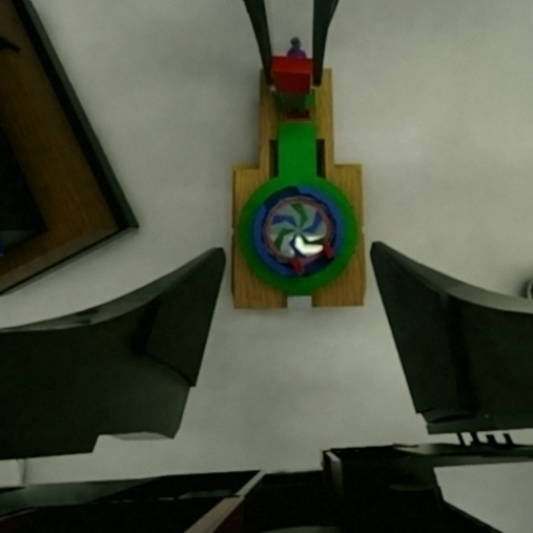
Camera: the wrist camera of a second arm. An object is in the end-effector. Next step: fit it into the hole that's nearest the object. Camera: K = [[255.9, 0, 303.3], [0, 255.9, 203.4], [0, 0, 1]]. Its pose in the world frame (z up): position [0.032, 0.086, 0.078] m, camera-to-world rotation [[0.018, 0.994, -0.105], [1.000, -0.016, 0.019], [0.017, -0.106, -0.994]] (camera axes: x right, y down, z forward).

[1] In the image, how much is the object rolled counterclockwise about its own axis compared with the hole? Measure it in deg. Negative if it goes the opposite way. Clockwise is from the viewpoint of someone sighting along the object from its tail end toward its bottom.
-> -6

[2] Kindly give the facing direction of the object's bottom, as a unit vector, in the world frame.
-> [0.04, 0.02, -1.00]

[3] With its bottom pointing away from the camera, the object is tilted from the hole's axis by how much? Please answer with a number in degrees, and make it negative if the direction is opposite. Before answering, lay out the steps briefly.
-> If it were straight, the object would be seen about 26° from end-on
It's seen about 28° from end-on
Its tail end leans 28 - 26 = 2° farther from the camera, so its bottom points closer to the camera
So: -2

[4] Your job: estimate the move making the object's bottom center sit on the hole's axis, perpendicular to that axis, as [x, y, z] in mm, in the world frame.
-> [0.0, 0.9, 0.0]

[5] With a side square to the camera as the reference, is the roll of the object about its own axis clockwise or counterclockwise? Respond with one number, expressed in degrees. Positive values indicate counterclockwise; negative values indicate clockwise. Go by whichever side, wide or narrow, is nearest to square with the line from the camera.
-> -9

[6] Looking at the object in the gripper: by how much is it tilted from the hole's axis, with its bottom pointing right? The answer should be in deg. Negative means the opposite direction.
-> 1

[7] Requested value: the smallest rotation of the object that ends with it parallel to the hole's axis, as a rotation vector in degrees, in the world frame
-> [-1, 2, 0]

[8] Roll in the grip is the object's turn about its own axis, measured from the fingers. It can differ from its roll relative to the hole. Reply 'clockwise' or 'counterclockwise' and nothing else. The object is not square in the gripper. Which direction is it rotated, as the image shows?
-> clockwise

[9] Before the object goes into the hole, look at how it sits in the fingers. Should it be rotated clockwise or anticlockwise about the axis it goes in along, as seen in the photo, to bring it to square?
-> It should be rotated anticlockwise.
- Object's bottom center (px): (295, 112)
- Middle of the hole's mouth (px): (296, 114)
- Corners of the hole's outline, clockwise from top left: (284, 110), (308, 109), (308, 118), (284, 118)
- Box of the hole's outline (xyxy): [284, 109, 308, 118]
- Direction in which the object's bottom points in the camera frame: [0.00, 0.15, 0.99]
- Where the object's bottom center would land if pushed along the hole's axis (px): (295, 114)
